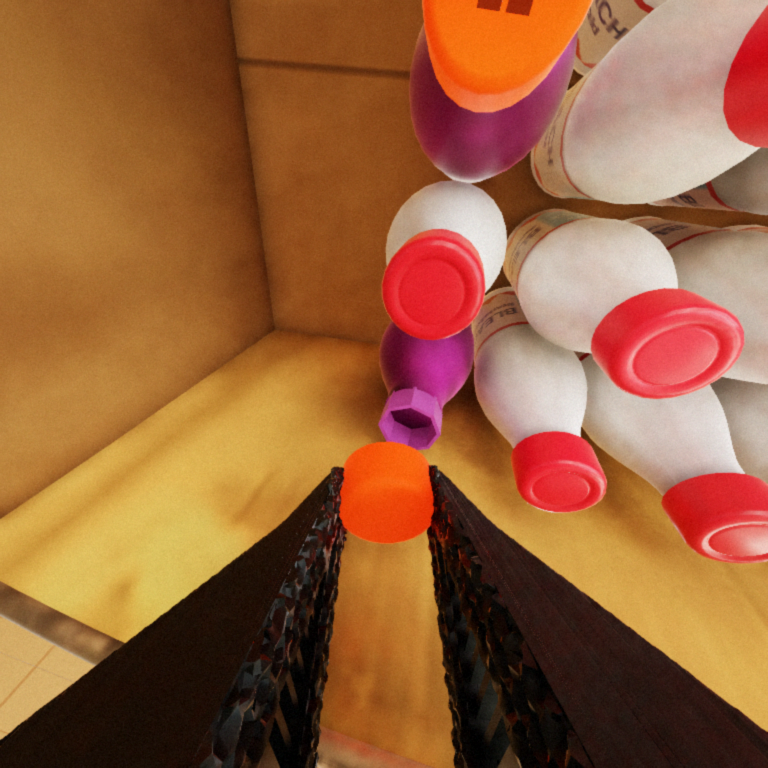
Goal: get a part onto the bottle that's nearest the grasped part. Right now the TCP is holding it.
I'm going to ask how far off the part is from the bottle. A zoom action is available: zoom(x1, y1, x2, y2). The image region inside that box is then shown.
zoom(310, 400, 470, 560)
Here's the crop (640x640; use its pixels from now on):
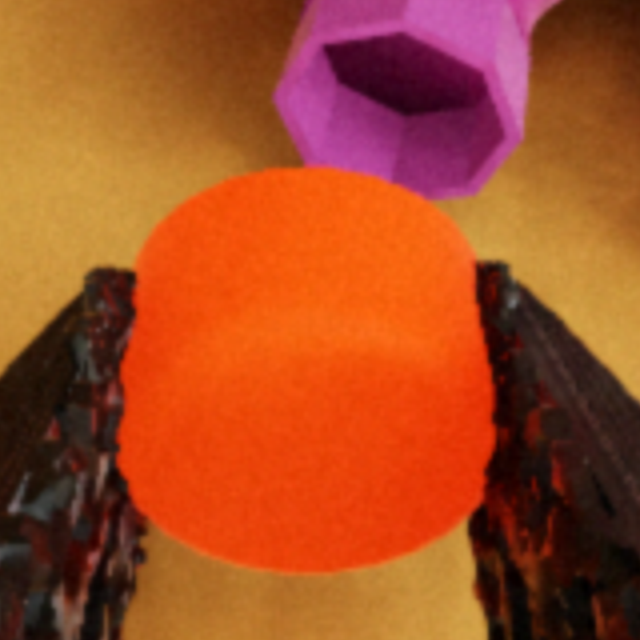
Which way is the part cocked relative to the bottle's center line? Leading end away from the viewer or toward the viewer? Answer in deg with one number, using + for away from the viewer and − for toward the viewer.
+7
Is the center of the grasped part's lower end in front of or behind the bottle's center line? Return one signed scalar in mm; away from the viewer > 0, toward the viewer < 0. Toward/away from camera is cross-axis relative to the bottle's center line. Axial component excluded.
+2.2
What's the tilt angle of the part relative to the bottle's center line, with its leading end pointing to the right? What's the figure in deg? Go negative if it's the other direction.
-12
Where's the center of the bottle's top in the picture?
(394, 117)
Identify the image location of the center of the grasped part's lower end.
(306, 303)
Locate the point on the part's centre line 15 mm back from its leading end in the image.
(307, 460)
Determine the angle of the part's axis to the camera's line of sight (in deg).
47°
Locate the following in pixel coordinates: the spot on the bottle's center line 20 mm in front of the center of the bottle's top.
(359, 276)
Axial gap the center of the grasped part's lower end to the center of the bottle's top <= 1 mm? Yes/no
no
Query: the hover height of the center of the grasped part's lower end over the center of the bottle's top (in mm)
22.5 mm
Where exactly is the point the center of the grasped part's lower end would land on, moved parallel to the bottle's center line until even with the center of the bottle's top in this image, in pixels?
(354, 123)
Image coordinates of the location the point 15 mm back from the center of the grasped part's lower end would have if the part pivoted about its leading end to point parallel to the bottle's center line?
(263, 466)
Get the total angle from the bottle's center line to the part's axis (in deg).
13°
